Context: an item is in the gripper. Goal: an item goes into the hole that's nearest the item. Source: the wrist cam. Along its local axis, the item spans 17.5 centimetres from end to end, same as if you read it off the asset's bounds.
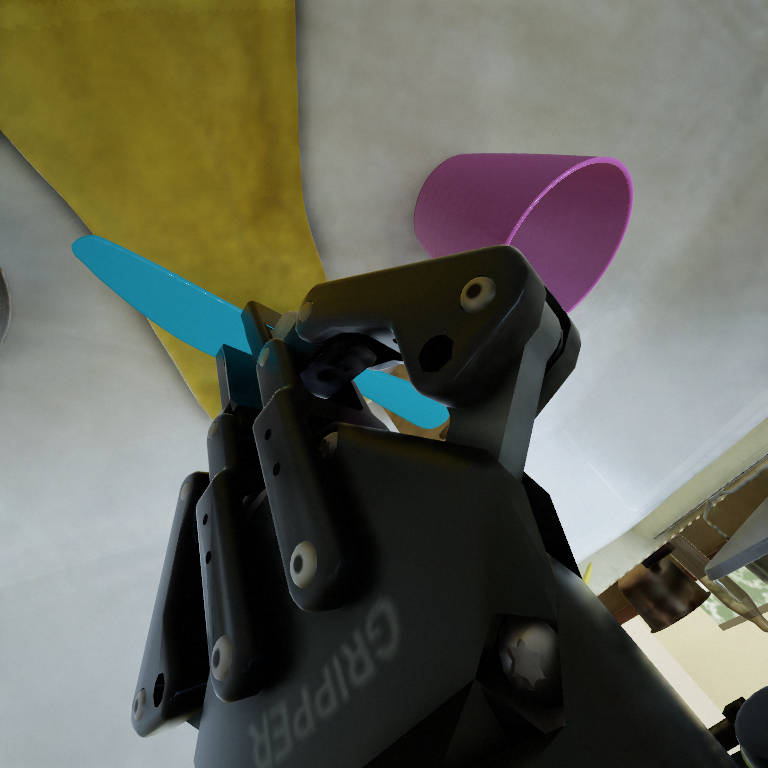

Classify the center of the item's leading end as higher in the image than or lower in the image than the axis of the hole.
Higher
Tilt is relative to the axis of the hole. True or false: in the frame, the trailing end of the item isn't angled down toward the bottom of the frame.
True
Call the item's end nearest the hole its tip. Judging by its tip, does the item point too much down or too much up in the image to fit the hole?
down
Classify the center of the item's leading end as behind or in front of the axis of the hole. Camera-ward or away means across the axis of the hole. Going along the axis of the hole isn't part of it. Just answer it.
In front
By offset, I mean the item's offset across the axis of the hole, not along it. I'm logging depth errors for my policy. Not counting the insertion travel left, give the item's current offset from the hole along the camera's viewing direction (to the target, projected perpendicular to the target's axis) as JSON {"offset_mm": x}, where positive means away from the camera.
{"offset_mm": -5.4}
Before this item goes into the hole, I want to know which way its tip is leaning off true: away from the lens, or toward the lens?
Toward the lens
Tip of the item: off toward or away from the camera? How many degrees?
Toward, 7°
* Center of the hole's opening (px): (452, 425)
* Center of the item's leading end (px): (444, 418)
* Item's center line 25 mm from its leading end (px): (417, 405)
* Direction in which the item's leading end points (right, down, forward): [0.72, 0.34, 0.60]
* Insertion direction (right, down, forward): [0.68, 0.23, 0.70]
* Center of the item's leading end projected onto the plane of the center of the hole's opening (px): (461, 422)
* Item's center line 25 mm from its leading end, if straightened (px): (419, 410)
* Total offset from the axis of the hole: 6.2 mm
